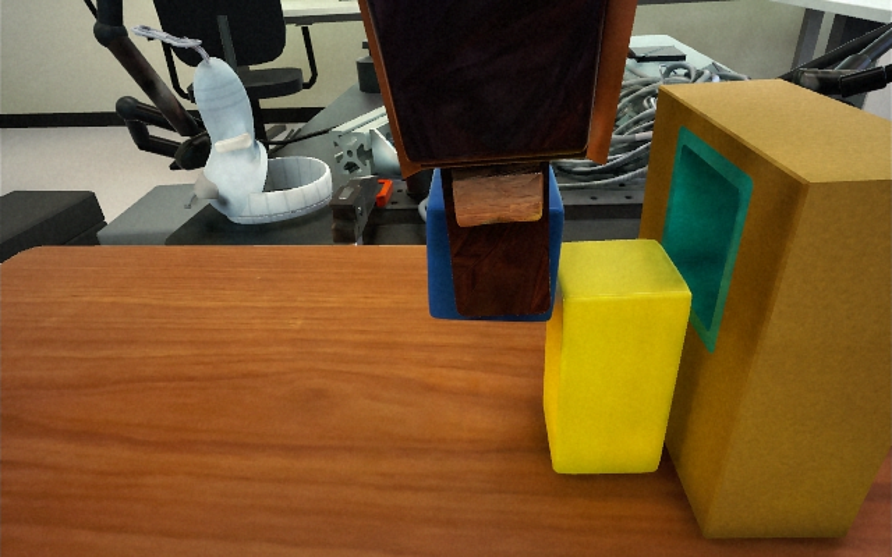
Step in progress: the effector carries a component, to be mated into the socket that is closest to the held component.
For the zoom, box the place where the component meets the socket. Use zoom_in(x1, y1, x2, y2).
zoom_in(330, 0, 830, 500)
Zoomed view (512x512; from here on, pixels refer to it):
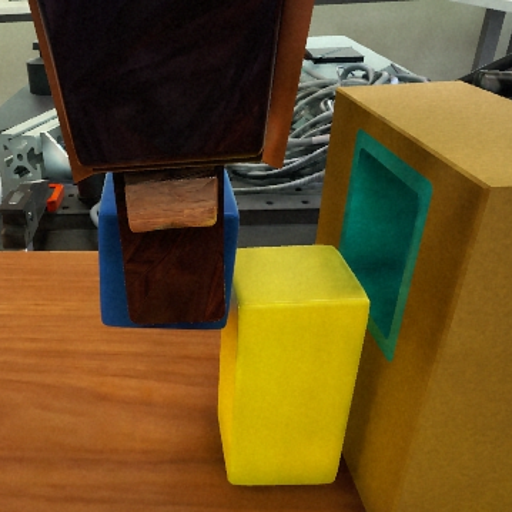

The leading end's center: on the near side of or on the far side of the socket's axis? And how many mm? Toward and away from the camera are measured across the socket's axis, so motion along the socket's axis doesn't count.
Near side, 0.4 mm

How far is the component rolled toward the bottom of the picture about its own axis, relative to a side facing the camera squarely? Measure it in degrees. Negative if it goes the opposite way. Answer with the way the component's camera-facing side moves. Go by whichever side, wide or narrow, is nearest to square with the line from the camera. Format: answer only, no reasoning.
+28

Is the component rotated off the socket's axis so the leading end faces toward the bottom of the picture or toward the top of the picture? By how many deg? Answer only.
Down, 4°

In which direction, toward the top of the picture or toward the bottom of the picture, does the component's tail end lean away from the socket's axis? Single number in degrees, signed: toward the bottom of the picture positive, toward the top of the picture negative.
-4
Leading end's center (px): (227, 245)
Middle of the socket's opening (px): (373, 239)
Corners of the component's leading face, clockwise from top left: (227, 163), (242, 214), (227, 333), (216, 268)
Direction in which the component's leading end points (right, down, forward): [1.00, 0.03, -0.05]
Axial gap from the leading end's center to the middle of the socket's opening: 35.1 mm
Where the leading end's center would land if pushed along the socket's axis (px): (374, 240)
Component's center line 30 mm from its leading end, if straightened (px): (105, 250)
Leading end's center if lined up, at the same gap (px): (227, 245)
